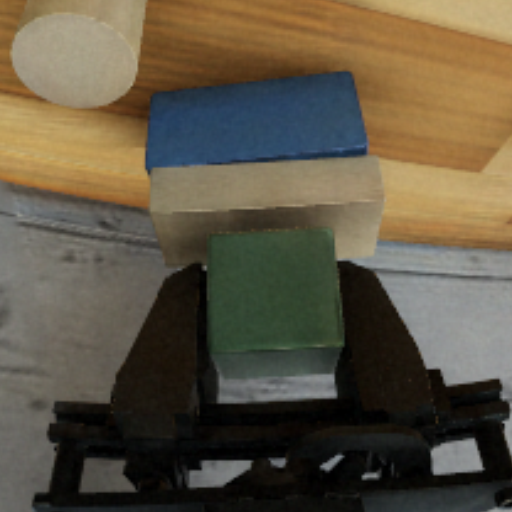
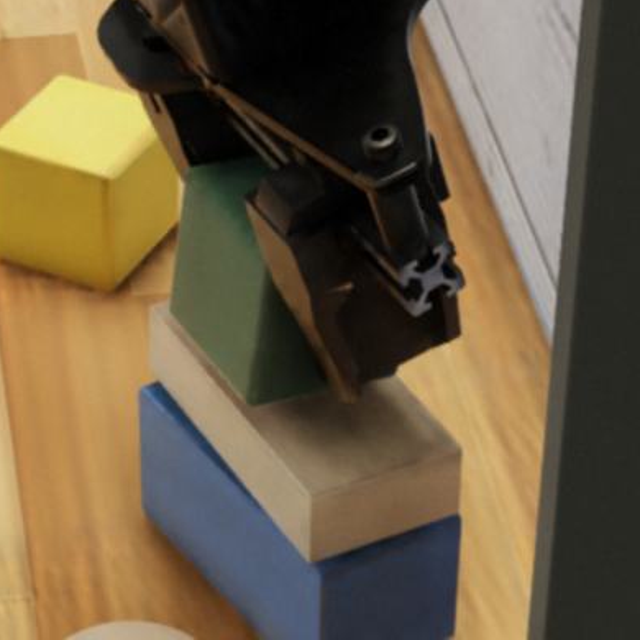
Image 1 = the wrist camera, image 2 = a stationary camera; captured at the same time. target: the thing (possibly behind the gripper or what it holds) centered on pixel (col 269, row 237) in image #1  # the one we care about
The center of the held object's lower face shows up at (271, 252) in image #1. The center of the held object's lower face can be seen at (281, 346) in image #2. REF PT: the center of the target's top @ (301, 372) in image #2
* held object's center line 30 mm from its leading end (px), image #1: (277, 364)
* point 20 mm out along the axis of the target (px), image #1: (273, 304)
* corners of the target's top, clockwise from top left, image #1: (147, 212), (387, 199), (375, 256), (165, 268)
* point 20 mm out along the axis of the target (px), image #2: (303, 278)
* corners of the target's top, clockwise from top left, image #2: (147, 303), (291, 260), (464, 446), (311, 498)
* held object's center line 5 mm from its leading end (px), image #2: (284, 322)
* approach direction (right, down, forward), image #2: [-0.01, 0.81, 0.59]
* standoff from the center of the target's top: 6.8 mm
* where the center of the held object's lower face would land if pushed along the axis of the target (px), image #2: (280, 378)
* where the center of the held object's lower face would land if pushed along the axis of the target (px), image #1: (269, 230)
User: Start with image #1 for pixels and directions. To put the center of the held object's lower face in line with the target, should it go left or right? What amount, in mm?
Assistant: left, 0.3 mm
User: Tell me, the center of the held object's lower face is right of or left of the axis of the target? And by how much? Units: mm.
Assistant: right, 0.3 mm
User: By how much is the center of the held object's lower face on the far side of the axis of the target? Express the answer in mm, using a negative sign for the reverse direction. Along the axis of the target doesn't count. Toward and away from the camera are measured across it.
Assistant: -3.8
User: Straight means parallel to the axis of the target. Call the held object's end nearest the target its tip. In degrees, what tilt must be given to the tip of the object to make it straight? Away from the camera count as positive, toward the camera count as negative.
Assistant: +6°
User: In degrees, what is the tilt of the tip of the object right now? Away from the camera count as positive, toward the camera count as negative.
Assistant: -6°
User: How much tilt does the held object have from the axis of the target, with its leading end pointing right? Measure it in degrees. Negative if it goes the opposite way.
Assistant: 0
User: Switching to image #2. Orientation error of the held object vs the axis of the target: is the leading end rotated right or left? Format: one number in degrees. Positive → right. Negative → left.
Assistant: -6
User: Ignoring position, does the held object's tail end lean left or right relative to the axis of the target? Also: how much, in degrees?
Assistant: right, 6°
